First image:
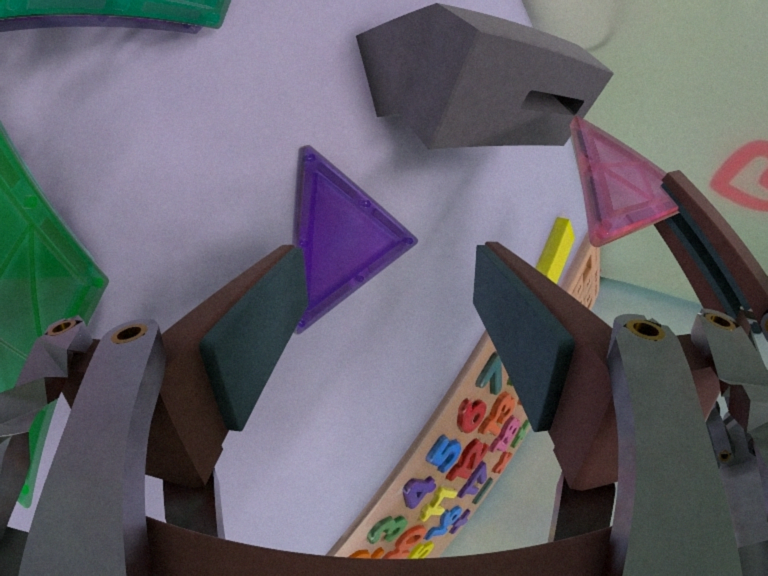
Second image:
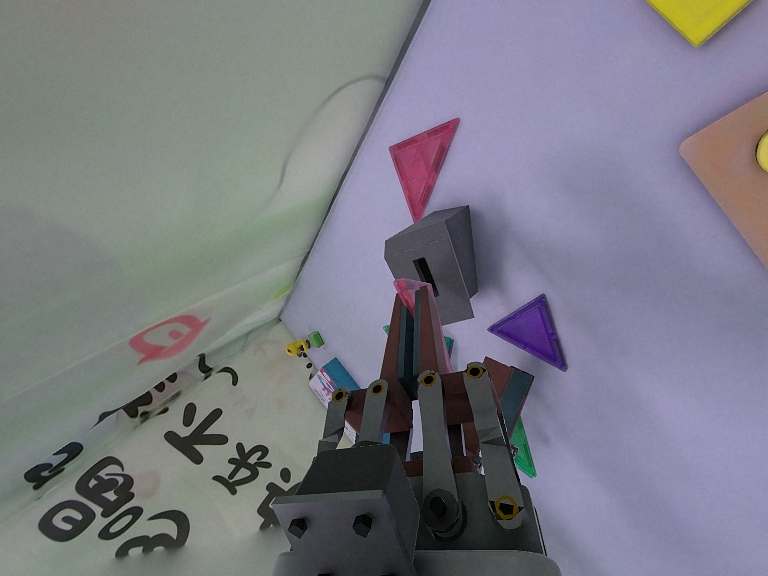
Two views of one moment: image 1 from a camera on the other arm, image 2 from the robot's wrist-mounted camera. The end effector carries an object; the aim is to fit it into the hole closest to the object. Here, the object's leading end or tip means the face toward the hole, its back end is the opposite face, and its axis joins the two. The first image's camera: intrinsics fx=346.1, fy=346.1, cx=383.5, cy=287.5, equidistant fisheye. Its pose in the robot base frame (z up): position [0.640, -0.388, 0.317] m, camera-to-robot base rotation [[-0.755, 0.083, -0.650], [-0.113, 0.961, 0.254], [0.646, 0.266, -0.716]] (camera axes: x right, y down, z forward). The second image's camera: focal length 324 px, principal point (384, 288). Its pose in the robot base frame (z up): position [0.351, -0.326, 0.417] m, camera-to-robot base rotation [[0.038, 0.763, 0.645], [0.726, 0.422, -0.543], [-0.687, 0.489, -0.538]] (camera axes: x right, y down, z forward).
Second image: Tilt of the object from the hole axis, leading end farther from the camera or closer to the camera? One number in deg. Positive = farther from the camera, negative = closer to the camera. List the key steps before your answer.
If it were straight, the object would be seen about 40° from end-on
It's seen about 41° from end-on
Its back end leans 41 - 40 = 1° farther from the camera, so its leading end points closer to the camera
Answer: -1
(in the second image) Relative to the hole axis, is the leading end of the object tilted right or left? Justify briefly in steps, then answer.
Leading end at (427, 285)
10 mm back along its center line: (427, 294)
If it were straight, that would be at (428, 294)
The difference has a component of 0.9 px left
At about 1.42 px/mm, that's 0.9 / 1.42 = 0.6 mm
Its back end leans asin(0.6 / 10) = 3° that way, so its leading end points right
Answer: Right
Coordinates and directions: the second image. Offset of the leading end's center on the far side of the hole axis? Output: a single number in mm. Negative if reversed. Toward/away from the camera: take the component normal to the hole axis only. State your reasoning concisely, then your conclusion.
The second image: leading end at (427, 285), hole at (426, 278)
The first image: leading end at (573, 120), hole at (555, 104)
Let g be the gap along the axis, d the offset away from the second image's camera, and s the offset to the right in the second image
s ≈ 0.0 mm
In the second image it looks 4.5 mm out along the axis: 0.63 g + 0.78 d = 4.5
In the first image it looks 9.7 mm out along the axis: 0.87 g - 0.49 d + 0.07 s = 9.7
Solving: g = 9.9 mm, d = -2.2 mm
Answer: -2.2
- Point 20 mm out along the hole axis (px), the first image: (587, 135)
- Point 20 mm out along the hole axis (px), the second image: (428, 296)
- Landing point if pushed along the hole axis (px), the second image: (426, 276)
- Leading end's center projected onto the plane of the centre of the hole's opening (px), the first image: (557, 105)
